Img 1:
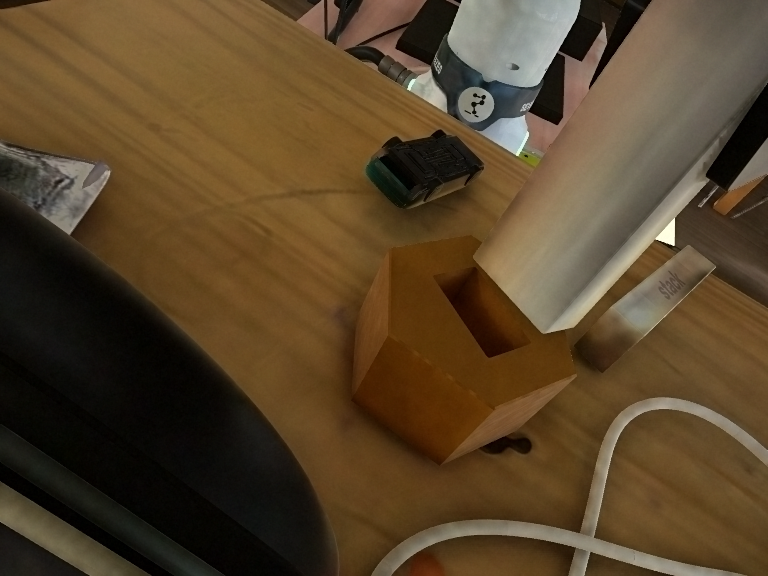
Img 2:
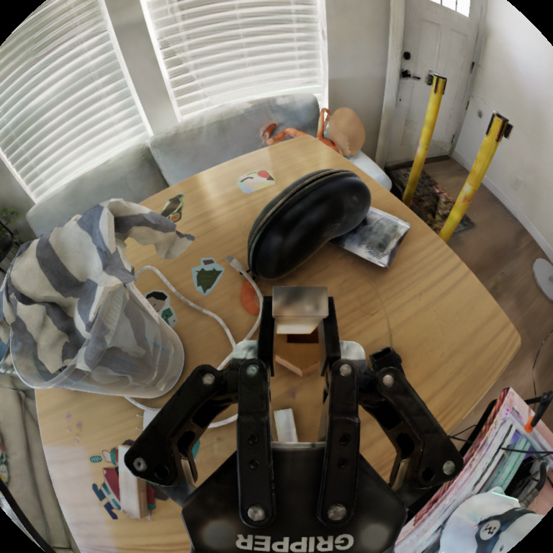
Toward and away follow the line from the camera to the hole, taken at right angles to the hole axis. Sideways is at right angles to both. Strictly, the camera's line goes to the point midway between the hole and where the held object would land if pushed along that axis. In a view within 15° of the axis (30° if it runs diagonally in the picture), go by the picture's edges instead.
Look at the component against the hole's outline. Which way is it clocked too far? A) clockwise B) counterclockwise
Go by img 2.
B
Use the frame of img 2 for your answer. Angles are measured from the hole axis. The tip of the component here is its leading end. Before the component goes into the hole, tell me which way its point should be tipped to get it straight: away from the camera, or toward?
Toward
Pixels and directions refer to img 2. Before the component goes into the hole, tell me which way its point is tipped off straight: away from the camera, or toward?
Away
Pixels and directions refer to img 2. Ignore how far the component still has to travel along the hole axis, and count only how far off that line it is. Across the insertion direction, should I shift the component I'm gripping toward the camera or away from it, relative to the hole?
I should shift it toward the camera.
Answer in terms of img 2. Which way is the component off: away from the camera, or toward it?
away
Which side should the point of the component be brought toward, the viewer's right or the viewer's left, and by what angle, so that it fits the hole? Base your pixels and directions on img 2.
The viewer's right, 4°
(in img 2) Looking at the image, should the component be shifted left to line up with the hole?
No
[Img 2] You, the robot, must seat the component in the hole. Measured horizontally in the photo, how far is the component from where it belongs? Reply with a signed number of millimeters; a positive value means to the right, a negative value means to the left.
-6.9 mm
